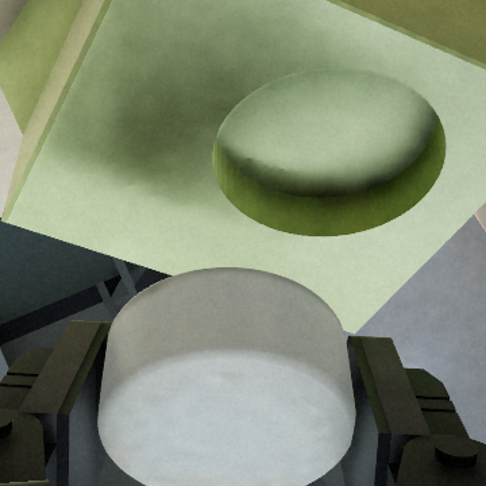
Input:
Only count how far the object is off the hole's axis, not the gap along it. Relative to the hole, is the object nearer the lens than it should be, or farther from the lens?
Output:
Farther
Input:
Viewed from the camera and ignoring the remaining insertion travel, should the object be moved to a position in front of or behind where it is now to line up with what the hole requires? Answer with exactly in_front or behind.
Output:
in_front
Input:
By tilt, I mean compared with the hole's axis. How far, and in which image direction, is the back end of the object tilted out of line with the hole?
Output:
1.6° to the right
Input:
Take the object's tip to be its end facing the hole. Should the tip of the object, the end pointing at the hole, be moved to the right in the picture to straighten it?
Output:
Yes
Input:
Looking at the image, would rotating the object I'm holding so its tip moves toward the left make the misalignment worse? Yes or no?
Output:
Yes
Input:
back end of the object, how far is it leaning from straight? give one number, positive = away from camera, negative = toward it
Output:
-5.0°
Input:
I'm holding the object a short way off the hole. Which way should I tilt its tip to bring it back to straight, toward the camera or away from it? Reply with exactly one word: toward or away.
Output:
toward
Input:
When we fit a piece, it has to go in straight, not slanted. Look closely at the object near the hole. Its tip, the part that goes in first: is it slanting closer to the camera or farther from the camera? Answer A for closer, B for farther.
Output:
B
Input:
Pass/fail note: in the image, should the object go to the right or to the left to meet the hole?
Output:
To the right
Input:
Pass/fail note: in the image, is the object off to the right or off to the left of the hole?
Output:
Off to the left
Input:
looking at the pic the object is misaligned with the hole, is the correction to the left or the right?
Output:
to the right
